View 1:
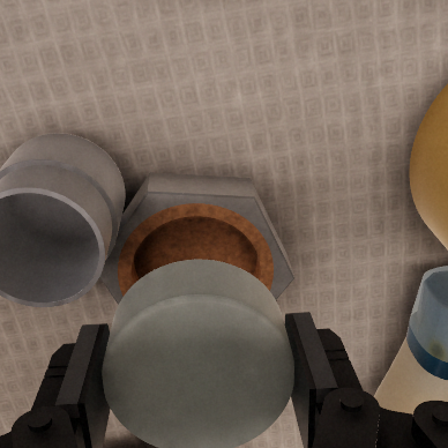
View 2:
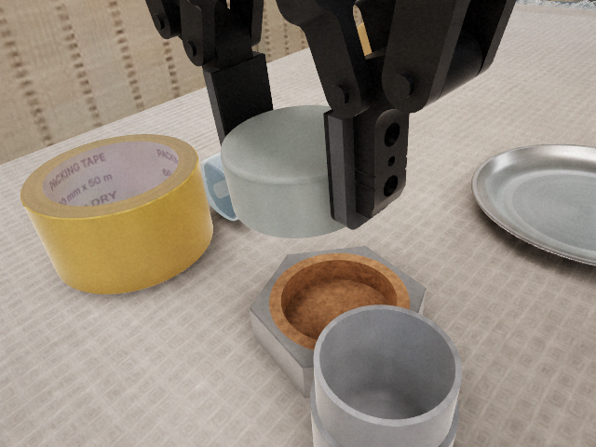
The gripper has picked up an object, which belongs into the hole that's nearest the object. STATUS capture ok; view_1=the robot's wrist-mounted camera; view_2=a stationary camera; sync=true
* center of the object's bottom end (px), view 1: (198, 336)
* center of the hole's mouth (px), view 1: (196, 274)
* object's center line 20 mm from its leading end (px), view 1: (199, 377)
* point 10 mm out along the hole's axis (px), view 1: (196, 287)
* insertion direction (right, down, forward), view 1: [-0.06, -0.47, 0.88]
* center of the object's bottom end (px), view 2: (303, 192)
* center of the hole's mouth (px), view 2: (338, 297)
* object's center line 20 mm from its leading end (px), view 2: (297, 142)
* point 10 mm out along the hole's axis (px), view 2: (338, 281)
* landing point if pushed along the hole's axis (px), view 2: (311, 315)
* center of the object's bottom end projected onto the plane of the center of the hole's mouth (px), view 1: (195, 239)
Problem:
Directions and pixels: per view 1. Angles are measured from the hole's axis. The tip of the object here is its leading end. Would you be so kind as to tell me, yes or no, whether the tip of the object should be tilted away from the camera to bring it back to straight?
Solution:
No
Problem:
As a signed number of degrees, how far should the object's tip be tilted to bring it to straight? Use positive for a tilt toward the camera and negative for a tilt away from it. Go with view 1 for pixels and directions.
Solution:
+4°
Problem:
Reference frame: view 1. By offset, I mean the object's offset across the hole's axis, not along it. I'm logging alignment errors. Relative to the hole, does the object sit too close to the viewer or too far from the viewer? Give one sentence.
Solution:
It sits too close to the viewer.
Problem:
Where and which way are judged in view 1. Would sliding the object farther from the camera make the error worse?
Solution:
No
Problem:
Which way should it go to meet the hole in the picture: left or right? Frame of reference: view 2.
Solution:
Right
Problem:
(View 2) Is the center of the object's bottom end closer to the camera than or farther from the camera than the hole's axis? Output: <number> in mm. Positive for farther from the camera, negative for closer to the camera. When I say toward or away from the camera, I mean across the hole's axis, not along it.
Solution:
-10.8
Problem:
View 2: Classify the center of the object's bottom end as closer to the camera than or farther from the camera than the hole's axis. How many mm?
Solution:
closer, 10.8 mm
